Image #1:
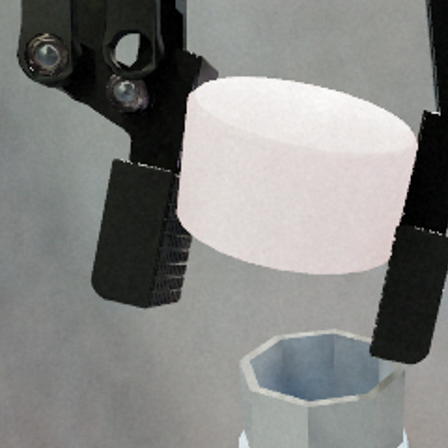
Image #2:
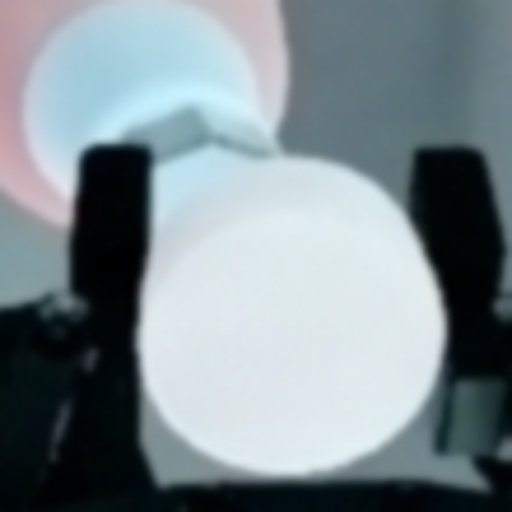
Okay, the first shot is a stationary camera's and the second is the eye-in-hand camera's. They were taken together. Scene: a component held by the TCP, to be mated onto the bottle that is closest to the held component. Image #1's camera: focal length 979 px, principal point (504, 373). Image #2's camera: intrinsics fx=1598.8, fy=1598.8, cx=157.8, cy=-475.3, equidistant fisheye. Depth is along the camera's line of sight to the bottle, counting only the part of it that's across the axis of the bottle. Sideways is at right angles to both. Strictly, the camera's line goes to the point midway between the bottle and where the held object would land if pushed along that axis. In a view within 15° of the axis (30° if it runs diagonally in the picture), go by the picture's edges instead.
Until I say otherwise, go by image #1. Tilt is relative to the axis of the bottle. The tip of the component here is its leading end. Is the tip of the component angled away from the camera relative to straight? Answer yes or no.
yes
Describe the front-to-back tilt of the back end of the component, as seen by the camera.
Leaning toward the camera
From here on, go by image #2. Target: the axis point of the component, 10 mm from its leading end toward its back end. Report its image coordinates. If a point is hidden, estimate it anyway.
(289, 322)
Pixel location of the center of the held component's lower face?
(284, 287)
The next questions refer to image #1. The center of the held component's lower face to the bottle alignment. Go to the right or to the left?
right
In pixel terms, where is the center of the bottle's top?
(322, 365)
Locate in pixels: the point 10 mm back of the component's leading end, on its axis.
(300, 156)
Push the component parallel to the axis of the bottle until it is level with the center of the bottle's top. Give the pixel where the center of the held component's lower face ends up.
(295, 366)
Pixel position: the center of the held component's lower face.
(290, 225)
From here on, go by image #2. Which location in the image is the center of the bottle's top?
(208, 230)
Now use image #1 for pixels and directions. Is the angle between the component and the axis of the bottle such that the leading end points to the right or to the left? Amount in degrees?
10 deg left
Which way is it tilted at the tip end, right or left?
left
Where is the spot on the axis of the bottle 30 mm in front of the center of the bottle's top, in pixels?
(318, 170)
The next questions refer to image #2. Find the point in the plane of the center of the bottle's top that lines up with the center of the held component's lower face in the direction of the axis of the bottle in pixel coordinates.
(241, 222)
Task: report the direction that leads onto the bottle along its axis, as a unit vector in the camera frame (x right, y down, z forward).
[-0.15, 0.10, 0.98]
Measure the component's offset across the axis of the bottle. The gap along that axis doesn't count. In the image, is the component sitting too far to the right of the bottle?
Yes
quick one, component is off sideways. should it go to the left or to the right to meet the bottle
to the left
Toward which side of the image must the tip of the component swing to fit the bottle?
Left
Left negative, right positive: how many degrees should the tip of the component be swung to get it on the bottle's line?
-9°
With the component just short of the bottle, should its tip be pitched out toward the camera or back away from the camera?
Out toward the camera
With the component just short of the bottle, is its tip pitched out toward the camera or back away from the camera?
Back away from the camera
